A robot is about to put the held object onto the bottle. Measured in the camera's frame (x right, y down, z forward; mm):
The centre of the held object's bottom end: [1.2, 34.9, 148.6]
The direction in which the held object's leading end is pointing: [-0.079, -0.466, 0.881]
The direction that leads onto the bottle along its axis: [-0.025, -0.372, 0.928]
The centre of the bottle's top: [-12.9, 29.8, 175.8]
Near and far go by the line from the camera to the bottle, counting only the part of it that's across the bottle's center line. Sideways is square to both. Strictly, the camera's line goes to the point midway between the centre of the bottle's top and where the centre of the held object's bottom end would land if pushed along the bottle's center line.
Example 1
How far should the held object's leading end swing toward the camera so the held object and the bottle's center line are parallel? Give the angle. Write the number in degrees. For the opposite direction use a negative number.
-6
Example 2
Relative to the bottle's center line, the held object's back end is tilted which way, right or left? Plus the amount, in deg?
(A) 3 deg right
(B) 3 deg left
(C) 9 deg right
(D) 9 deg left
A
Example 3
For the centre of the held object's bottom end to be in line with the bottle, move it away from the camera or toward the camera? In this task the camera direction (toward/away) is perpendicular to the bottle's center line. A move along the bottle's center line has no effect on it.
away
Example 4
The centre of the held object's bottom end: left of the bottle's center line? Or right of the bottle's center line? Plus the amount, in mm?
13.3 mm right
